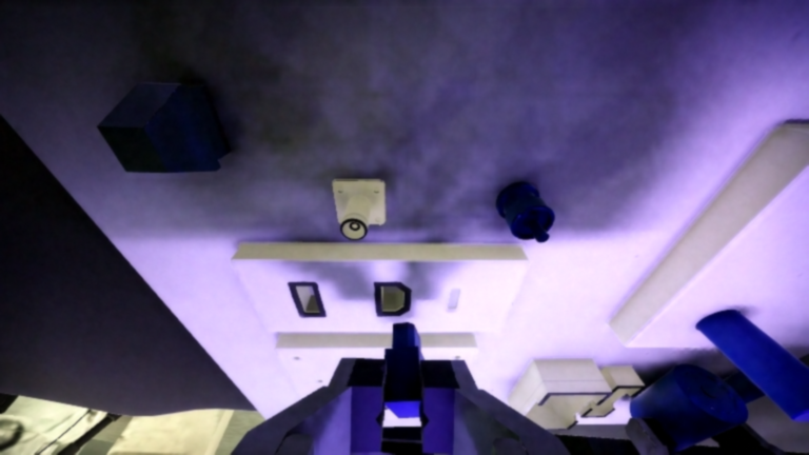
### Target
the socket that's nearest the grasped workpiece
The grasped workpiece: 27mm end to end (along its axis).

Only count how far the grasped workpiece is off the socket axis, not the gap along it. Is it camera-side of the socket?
No.
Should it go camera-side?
Yes.
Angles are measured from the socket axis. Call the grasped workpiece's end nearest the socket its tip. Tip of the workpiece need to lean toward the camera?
No
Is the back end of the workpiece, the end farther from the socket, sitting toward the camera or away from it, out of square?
Away from it
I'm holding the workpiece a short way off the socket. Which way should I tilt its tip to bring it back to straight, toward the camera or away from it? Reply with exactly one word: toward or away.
away
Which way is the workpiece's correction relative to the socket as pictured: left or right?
Left
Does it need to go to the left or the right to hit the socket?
left
